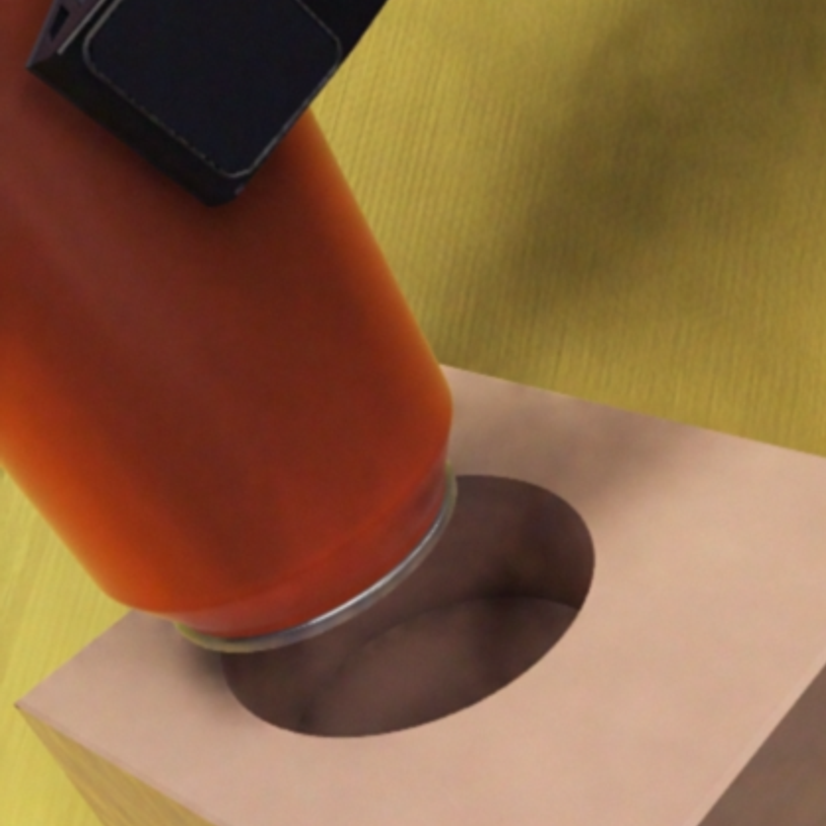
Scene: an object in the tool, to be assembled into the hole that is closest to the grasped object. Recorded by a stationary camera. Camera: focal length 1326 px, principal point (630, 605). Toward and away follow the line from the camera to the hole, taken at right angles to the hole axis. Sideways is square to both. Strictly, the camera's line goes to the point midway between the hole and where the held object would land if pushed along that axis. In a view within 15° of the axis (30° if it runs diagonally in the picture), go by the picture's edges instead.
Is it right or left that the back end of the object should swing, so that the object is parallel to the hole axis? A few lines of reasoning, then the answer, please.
Leading end at (314, 540)
50 mm back along its center line: (158, 295)
If it were straight, that would be at (193, 285)
The difference has a component of 36.8 px left
At about 6.81 px/mm, that's 36.8 / 6.81 = 5.4 mm
Its back end leans asin(5.4 / 50) = 6° that way, so its leading end points right
Answer: Right
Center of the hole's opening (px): (406, 593)
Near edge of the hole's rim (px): (463, 709)
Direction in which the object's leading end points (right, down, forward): [0.32, 0.71, 0.63]
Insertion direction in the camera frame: [0.21, 0.73, 0.65]
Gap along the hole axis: 15.9 mm
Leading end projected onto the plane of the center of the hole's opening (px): (345, 607)
